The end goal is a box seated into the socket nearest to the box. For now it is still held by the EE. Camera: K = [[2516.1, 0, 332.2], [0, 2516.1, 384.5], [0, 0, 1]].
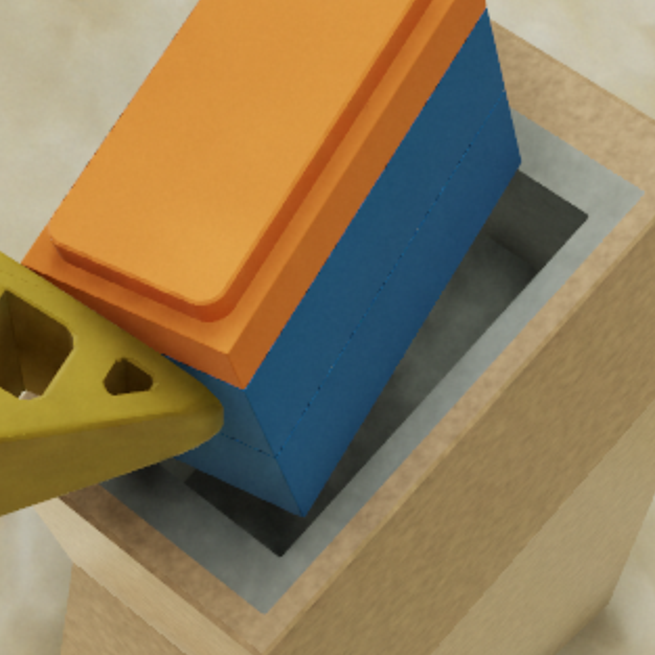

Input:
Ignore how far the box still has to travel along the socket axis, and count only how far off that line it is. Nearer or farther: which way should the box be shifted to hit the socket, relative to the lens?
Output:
Nearer

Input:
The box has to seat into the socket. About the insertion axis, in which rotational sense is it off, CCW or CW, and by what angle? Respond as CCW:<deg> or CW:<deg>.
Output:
CCW:12

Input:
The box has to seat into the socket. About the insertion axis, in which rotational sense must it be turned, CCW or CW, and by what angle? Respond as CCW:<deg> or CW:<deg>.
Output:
CW:12

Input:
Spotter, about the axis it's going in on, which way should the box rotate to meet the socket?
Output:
Clockwise

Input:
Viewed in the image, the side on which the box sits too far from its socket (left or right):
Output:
Left
